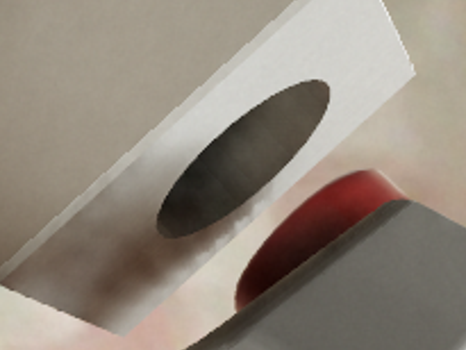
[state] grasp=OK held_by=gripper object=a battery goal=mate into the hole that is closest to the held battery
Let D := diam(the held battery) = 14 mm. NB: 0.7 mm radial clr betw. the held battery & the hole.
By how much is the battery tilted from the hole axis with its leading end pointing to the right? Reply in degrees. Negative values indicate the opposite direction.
-3.2

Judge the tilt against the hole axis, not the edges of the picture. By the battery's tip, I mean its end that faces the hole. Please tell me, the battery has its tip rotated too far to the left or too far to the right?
Too far to the left.

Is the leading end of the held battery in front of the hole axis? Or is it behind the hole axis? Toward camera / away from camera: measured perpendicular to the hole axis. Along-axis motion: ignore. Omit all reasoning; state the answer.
Behind

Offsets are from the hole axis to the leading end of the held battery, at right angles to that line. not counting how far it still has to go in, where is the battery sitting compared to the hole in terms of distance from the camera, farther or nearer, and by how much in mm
farther, 3.3 mm
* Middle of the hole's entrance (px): (244, 160)
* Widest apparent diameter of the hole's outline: 226 px
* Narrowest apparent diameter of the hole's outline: 68 px
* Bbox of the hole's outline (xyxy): [156, 79, 330, 238]
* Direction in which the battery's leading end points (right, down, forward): [-0.66, -0.66, 0.36]
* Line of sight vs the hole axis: 72.3°
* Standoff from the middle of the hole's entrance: 4.8 mm
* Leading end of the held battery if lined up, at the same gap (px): (289, 210)
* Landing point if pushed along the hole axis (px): (247, 176)
